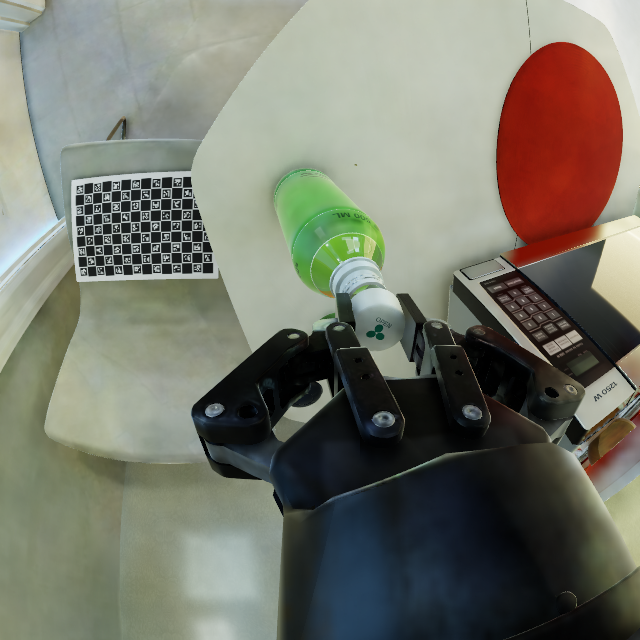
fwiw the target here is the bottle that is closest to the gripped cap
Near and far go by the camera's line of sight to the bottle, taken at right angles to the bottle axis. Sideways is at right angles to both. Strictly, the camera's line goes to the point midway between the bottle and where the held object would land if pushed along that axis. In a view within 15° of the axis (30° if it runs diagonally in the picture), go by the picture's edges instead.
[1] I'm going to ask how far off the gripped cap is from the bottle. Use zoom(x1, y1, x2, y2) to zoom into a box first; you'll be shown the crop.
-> zoom(320, 250, 430, 360)
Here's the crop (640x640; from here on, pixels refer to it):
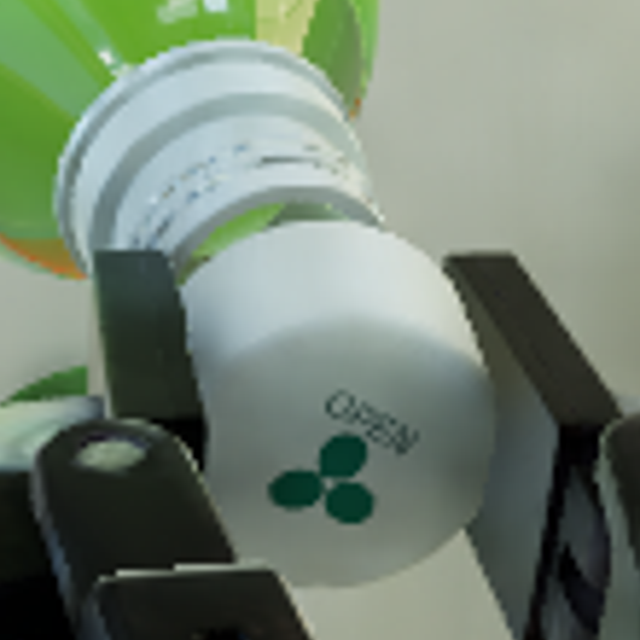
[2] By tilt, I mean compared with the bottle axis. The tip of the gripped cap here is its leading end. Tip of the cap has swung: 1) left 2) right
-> 2
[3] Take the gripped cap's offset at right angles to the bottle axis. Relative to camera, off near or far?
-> Far
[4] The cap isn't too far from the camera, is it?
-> Yes, it is.
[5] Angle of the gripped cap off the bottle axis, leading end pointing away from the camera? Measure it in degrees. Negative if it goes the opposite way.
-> +11.1
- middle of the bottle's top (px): x=275, y=295
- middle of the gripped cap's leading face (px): x=310, y=356
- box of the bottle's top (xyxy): [151, 184, 396, 398]
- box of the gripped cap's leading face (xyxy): [150, 214, 465, 486]
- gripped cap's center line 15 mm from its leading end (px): x=334, y=448
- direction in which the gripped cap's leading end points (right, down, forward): [0.00, -0.55, 0.83]
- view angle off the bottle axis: 41.2°
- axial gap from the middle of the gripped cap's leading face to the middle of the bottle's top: 6.0 mm
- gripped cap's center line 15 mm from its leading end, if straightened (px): x=368, y=458
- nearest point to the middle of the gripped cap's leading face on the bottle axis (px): x=296, y=332
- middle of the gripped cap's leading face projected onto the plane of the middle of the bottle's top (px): x=288, y=319
